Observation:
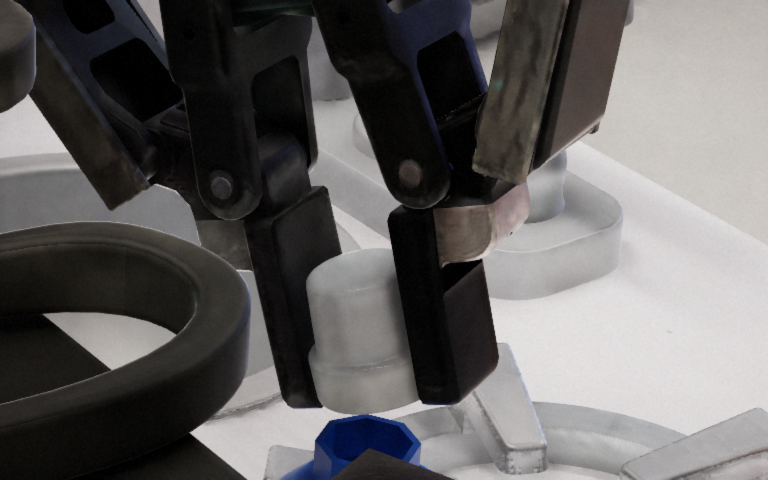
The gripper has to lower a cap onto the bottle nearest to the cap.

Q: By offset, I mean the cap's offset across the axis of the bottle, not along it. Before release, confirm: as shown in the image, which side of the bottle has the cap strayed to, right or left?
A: Right
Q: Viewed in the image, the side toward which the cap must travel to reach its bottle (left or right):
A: Left
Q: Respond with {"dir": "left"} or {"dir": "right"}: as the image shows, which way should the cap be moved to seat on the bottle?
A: {"dir": "left"}
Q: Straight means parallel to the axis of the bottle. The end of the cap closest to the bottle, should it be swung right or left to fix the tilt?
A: It should be swung left.
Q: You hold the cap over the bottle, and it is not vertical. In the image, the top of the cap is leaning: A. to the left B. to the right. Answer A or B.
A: A
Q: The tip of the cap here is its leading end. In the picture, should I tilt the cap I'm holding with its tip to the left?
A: Yes
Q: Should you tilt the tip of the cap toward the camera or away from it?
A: away
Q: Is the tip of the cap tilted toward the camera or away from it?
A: toward
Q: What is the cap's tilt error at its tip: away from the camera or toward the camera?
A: The tip is off by 5° toward the camera.
